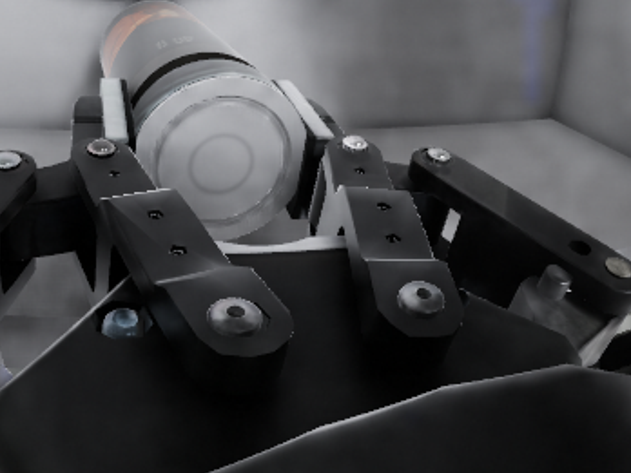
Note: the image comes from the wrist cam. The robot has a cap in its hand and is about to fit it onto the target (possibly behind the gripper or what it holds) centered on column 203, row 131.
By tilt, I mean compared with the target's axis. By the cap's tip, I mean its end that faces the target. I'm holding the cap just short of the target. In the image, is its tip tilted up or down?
Up

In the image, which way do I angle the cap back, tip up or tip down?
Tip down

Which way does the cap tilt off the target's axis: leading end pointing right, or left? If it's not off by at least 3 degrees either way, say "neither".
neither

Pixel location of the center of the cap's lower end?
x=209, y=141

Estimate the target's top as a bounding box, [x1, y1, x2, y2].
[123, 51, 280, 204]

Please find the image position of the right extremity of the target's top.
x=280, y=128

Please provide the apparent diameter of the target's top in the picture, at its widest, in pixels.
162

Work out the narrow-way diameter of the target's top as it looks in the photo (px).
146

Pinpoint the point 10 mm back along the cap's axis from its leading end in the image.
x=218, y=159

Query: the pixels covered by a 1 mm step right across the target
3.9

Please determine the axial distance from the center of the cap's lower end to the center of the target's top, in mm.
7.5

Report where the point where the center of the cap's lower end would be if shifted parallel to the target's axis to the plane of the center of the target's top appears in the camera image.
x=202, y=130

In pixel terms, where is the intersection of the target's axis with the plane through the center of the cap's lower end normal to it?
x=210, y=142

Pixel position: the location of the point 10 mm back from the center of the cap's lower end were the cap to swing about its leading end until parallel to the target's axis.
x=219, y=157

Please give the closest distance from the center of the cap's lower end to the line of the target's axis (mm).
0.4
